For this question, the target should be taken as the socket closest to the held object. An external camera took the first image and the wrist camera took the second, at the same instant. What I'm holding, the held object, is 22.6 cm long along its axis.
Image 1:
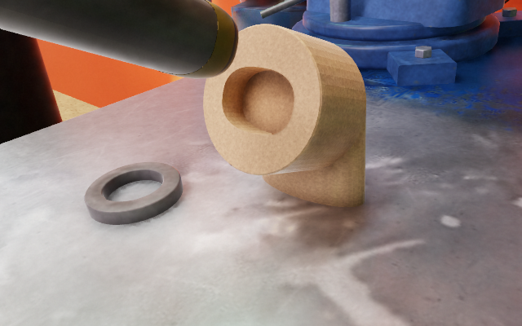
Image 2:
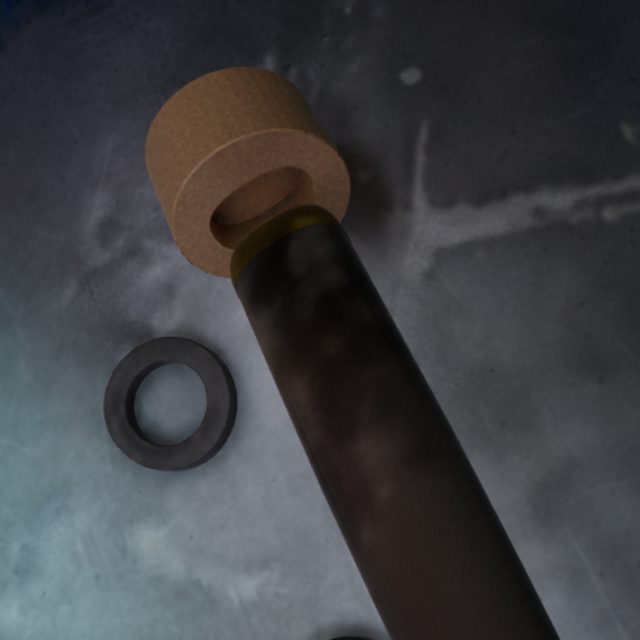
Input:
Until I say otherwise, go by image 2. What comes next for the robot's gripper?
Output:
Tilt the held object's rear end 5° to the far side, pivoting on its leading end. Shift the held object 15.0 mm to the far side. Then push it straight in.
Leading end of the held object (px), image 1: [203, 44]
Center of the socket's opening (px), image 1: [255, 100]
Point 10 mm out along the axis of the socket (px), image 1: [237, 98]
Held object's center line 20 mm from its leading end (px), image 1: [150, 25]
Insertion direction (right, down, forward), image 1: [0.61, -0.05, 0.79]
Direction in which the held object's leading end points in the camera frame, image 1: [0.58, 0.04, 0.81]
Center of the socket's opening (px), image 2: [263, 209]
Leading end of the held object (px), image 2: [281, 243]
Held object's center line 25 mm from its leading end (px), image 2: [312, 304]
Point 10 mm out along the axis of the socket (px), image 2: [274, 231]
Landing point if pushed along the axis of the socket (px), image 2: [245, 171]
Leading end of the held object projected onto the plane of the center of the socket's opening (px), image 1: [268, 58]
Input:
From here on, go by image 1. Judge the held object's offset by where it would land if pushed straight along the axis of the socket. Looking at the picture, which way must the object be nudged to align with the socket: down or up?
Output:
Down
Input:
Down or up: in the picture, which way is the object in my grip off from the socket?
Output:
up
